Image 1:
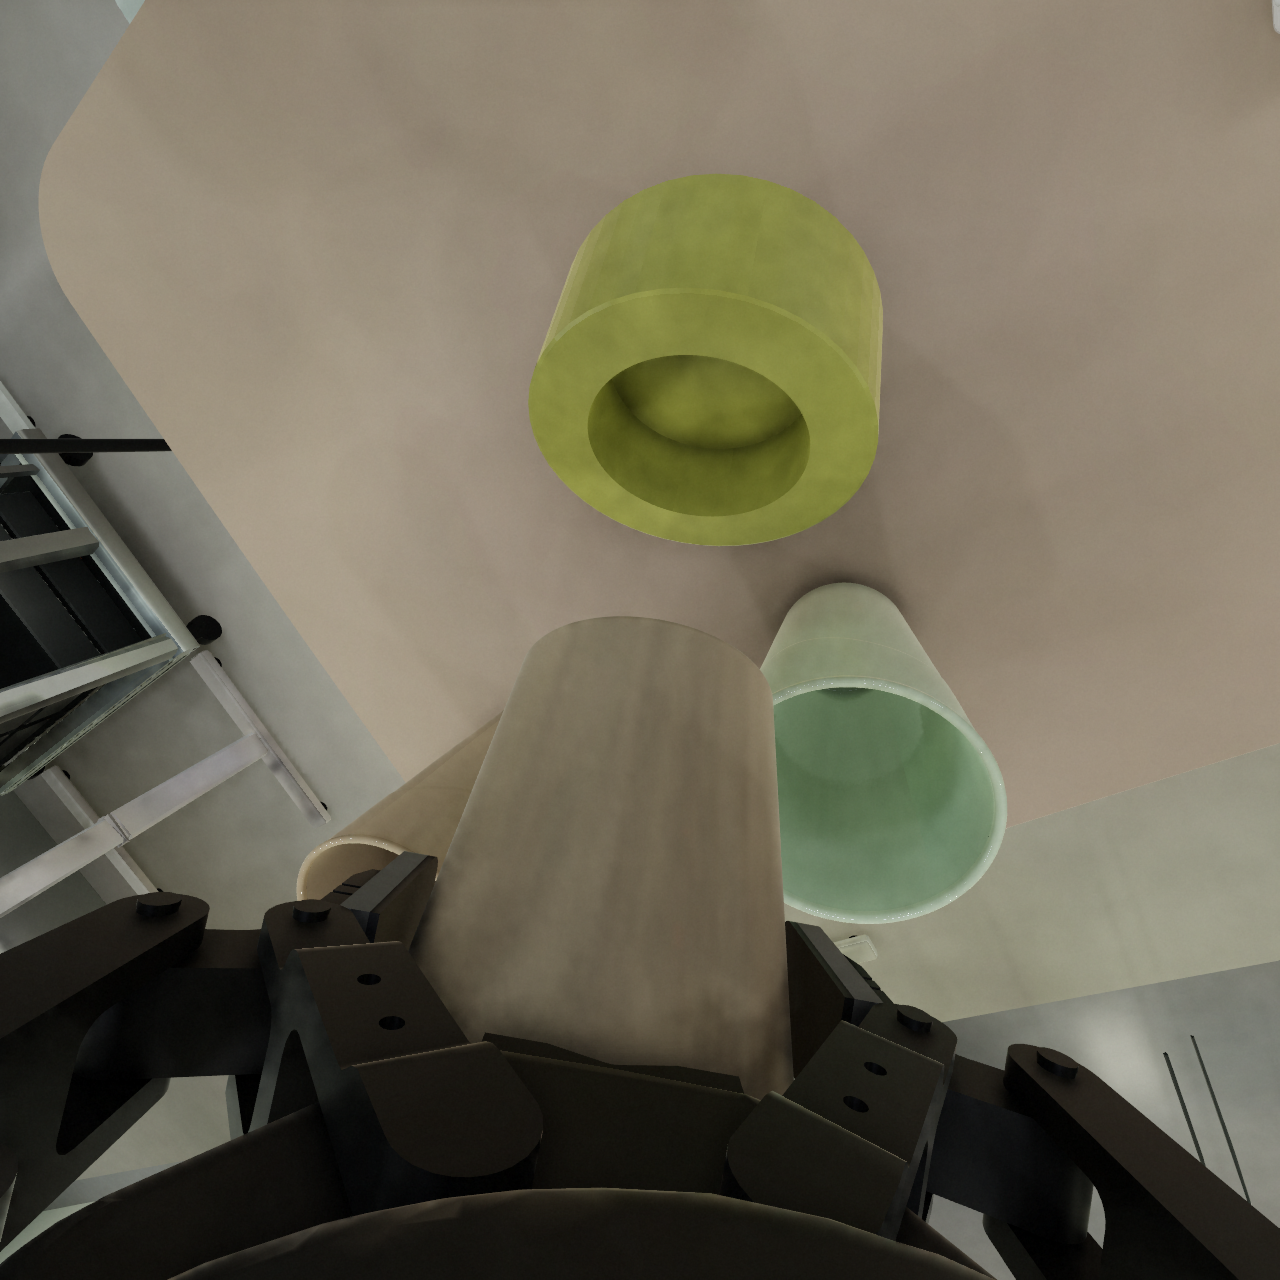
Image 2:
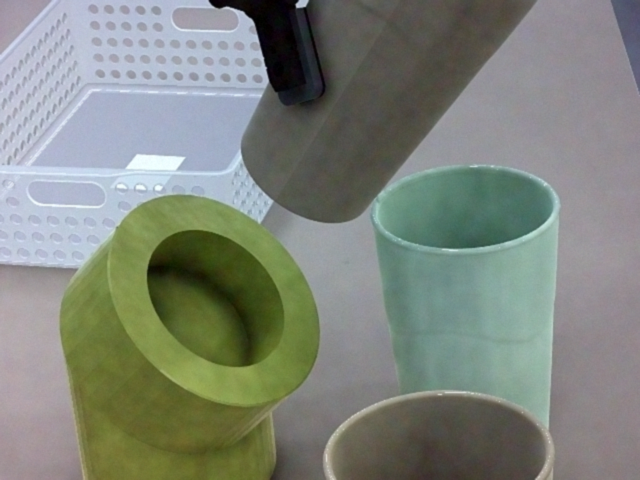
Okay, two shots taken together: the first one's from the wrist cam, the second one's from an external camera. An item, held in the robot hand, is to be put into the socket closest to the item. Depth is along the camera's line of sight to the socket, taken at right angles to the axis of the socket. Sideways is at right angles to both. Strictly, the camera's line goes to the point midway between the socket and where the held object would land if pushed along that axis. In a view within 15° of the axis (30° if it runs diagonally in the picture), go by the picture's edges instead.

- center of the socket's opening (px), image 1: (696, 447)
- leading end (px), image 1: (646, 690)
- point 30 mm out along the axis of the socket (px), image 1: (682, 519)
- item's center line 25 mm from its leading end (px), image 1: (631, 779)
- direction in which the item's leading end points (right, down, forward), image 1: [0.14, -0.80, 0.58]
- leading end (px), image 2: (304, 171)
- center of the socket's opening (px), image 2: (216, 297)
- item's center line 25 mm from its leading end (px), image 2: (329, 132)
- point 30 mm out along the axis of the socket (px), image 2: (248, 266)
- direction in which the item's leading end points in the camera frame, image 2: [-0.44, 0.65, 0.61]
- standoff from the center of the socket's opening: 94.7 mm
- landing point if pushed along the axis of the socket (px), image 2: (202, 275)
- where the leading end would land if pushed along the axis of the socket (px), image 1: (699, 420)

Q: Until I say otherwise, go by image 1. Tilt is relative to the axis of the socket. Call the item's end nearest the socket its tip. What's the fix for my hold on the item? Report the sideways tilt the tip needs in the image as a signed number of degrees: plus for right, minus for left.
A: 1.6°

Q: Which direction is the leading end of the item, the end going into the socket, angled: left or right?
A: left

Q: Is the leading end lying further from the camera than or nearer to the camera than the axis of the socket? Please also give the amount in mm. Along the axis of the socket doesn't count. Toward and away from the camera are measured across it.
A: 12.6 mm nearer

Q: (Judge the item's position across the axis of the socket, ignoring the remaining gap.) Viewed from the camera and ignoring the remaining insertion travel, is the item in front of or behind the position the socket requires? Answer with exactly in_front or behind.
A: in_front

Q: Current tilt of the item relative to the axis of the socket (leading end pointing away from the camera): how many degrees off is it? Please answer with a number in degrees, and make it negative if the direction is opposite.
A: 10.4

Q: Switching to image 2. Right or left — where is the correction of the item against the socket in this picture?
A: Right

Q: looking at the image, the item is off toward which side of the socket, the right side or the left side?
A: the left side

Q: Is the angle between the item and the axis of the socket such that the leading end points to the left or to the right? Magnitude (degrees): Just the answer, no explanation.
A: 9.2° right

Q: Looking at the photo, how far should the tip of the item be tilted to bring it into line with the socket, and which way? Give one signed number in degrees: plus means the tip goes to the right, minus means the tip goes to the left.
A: -9.2°
